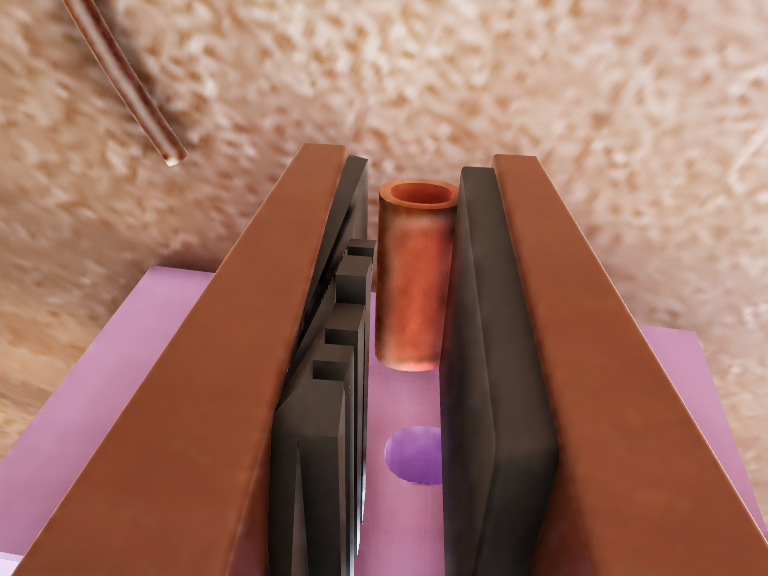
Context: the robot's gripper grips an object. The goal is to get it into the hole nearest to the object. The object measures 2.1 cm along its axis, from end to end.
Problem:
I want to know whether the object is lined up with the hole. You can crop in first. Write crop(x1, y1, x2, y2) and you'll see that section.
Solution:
crop(270, 120, 680, 530)
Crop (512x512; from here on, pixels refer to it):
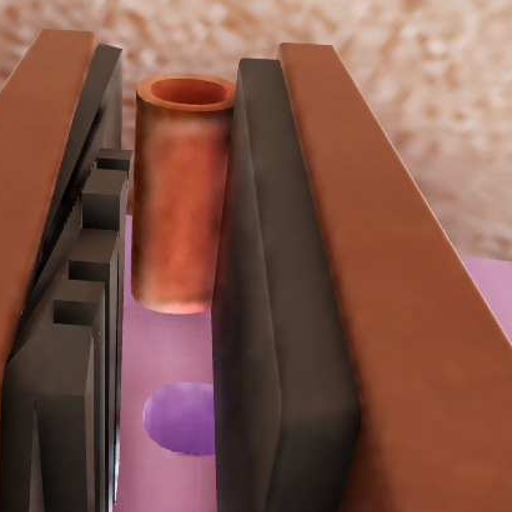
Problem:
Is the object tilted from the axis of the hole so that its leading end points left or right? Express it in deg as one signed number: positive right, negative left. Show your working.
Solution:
Leading end at (175, 289)
20 mm back along its center line: (188, 98)
If it were straight, that would be at (189, 107)
The difference has a component of 1.8 px left
At about 12.46 px/mm, that's 1.8 / 12.46 = 0.1 mm
Its rear end leans asin(0.1 / 20) = 0° that way
Final answer: 0
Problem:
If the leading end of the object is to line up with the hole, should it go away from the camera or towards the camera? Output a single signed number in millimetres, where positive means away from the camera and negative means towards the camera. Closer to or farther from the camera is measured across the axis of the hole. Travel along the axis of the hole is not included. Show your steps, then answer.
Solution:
Leading end at (175, 289), hole at (194, 417)
Gap along the axis ≈ 12.7 mm
Pushed straight in, it lands at (168, 376)
Its miss has a component of 37.4 px away from the camera
Scale that way ≈ 7.8 px/mm
Offset = 37.4 / 7.8 = 4.8 mm
Final answer: -4.8
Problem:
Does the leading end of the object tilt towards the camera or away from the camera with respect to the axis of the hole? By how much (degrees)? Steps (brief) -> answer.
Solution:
Leading end at (175, 289)
20 mm back along its center line: (188, 98)
If it were straight, that would be at (189, 107)
The difference has a component of 10.1 px away from the camera
At about 6.31 px/mm, that's 10.1 / 6.31 = 1.6 mm
Its rear end leans asin(1.6 / 20) = 5° that way, so its leading end points towards the camera
Final answer: 5° towards
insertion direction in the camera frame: [-0.03, 0.79, 0.62]
